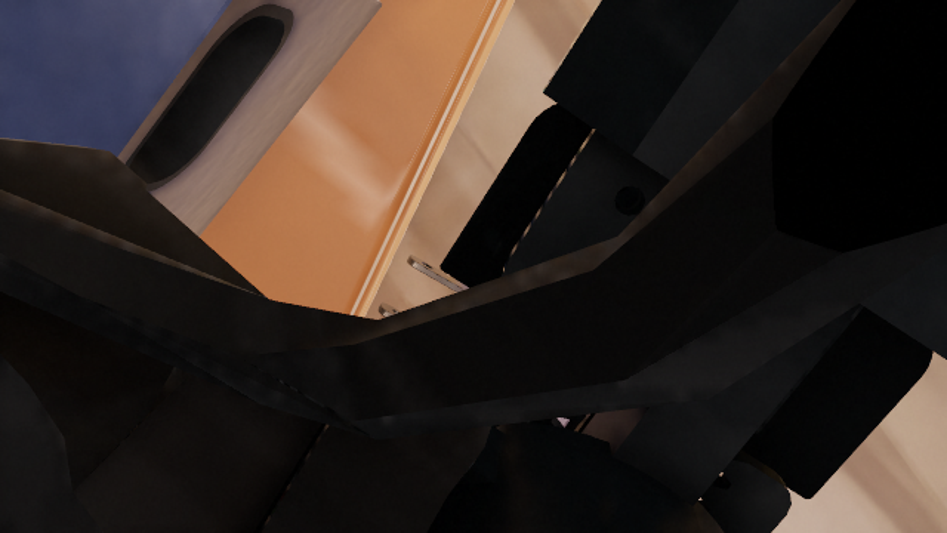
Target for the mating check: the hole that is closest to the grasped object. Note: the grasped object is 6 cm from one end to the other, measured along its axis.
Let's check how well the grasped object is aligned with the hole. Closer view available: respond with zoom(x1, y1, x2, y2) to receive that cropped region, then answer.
zoom(0, 0, 530, 530)
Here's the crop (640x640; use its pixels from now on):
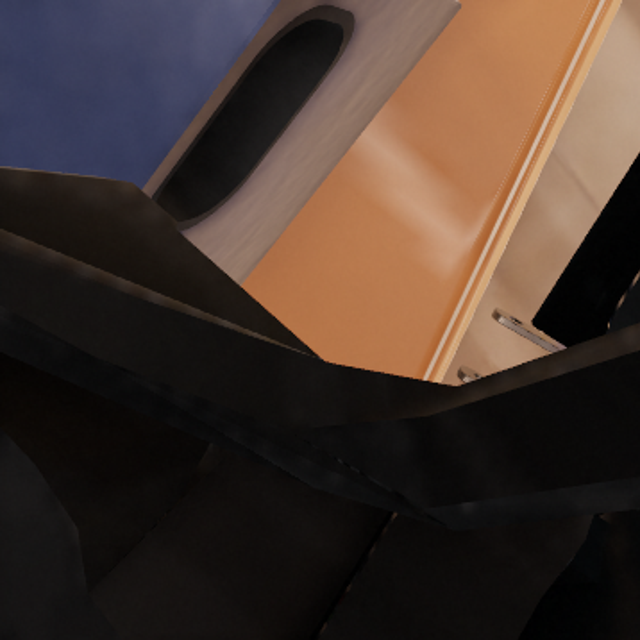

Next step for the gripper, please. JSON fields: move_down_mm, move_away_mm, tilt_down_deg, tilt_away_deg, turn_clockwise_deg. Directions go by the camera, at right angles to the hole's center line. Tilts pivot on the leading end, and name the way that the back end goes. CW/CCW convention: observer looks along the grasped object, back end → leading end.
{"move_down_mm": -2.7, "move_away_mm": -7.3, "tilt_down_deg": 12, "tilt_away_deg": -6, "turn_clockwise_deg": 0}
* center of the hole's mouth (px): [251, 125]
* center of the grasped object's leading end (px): [475, 341]
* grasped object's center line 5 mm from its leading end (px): [499, 354]
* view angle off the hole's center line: 73°

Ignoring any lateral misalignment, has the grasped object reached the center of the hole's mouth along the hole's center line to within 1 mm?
no
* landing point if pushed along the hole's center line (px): [250, 145]
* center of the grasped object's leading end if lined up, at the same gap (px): [486, 330]
